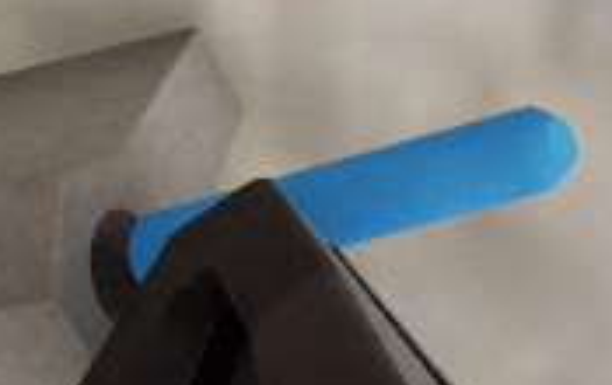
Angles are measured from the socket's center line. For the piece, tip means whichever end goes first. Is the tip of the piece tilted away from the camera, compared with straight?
Yes
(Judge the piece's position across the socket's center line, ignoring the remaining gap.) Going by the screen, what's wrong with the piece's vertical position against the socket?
It's high
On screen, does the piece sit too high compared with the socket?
Yes
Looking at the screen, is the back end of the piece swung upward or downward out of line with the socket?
upward
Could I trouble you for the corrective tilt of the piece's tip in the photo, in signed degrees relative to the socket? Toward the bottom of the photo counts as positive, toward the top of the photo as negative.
-4°
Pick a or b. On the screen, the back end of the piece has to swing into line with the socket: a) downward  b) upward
a
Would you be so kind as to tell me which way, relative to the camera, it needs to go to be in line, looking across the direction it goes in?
Toward the camera
